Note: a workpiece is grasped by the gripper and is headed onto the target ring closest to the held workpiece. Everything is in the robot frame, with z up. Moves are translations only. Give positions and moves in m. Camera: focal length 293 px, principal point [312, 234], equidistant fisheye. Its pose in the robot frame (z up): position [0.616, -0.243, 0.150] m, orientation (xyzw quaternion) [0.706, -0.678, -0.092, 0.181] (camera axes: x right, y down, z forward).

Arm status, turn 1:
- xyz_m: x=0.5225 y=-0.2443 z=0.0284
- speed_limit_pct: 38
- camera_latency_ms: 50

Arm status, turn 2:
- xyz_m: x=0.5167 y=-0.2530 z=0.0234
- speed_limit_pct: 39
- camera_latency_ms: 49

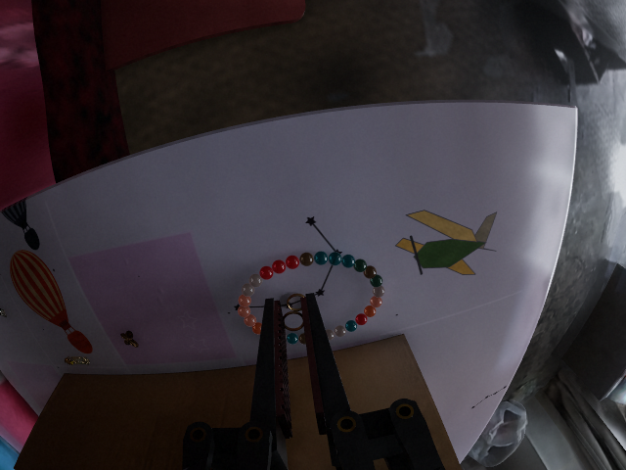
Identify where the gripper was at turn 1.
x=0.5225 y=-0.2443 z=0.0284
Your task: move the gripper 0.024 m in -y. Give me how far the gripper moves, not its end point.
x=0.0000 y=-0.0240 z=0.0000
